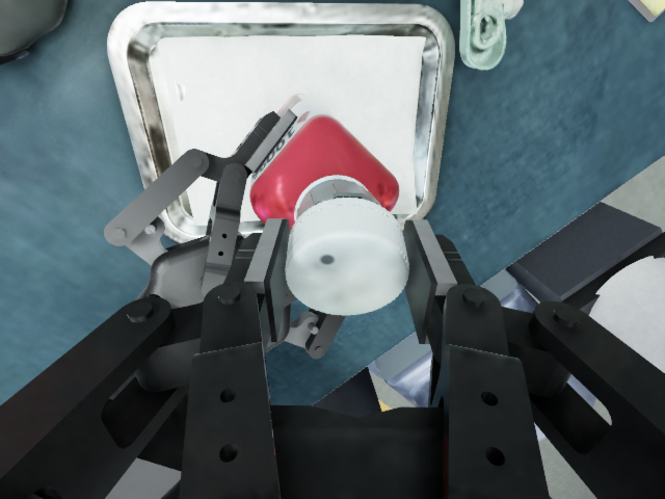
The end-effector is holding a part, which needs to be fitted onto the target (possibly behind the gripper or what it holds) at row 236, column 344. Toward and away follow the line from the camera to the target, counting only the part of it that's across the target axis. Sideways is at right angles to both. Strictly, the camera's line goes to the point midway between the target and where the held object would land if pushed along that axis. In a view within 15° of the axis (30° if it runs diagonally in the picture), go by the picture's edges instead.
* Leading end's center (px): (345, 243)
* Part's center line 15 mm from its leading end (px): (347, 273)
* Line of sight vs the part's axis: 42°
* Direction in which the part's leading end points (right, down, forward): [0.00, -0.68, 0.73]
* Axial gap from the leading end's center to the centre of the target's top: 6.0 mm
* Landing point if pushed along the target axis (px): (342, 236)
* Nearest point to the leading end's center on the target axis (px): (347, 243)

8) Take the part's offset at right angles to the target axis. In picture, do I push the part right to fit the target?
Yes

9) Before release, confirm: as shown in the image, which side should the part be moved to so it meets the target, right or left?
Right

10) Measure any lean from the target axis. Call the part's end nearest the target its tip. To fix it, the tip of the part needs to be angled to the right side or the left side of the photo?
It needs to be angled to the left side.

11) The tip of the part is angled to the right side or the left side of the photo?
It is angled to the right side.

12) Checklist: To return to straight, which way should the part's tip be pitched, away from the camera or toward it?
The tip should be pitched 11° away from the camera.
